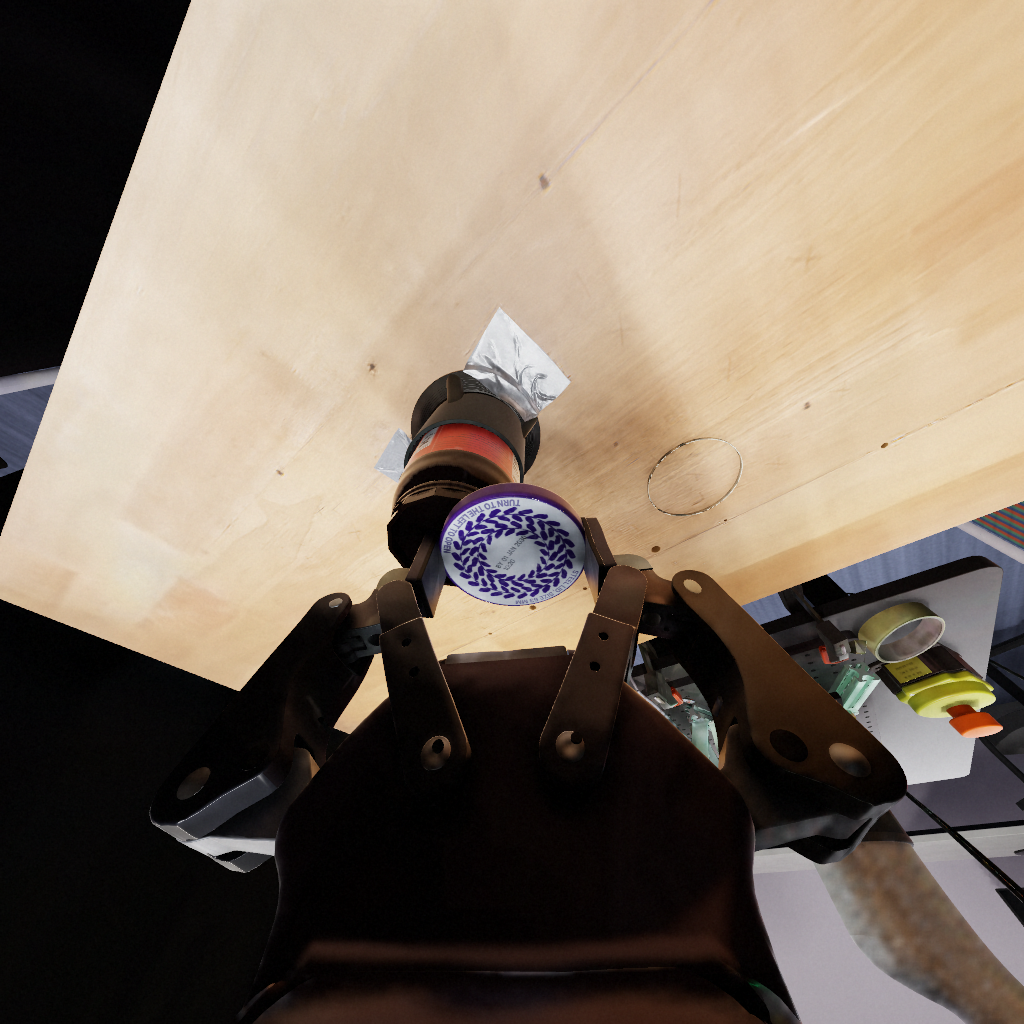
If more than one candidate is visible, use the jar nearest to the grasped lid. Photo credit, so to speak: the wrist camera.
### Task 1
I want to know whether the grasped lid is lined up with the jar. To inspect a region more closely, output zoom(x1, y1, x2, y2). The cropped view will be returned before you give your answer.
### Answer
zoom(340, 320, 840, 820)
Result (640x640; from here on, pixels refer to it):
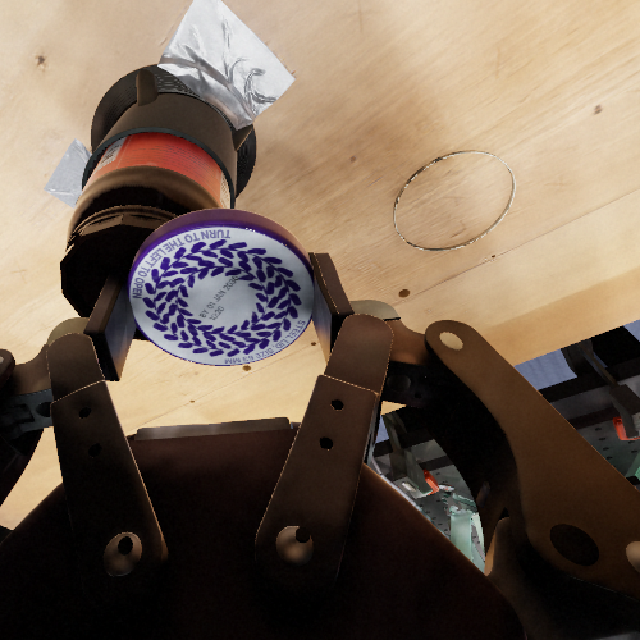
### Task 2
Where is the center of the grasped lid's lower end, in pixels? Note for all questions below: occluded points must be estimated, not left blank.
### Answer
(221, 285)
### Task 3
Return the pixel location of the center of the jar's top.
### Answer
(137, 289)
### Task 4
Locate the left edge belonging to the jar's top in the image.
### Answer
(58, 279)
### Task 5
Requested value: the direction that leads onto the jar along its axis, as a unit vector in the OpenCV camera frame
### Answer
[0.01, -0.59, 0.81]
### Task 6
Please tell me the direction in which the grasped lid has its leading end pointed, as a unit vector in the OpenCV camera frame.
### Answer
[0.01, -0.57, 0.82]
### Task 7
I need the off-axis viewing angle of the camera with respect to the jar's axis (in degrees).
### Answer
43
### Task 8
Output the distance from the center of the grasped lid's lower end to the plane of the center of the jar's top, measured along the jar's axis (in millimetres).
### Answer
4.9
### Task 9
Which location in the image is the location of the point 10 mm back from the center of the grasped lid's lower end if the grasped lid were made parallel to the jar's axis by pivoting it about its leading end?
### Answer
(221, 305)
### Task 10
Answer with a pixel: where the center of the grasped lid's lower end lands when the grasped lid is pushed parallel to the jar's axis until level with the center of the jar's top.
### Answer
(222, 277)
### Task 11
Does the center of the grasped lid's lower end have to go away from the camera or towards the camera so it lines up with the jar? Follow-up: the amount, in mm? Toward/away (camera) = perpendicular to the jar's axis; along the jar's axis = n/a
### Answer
11.8 mm away
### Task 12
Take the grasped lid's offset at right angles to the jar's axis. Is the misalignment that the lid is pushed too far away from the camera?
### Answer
No
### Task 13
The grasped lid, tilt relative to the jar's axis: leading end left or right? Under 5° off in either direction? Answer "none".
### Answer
none
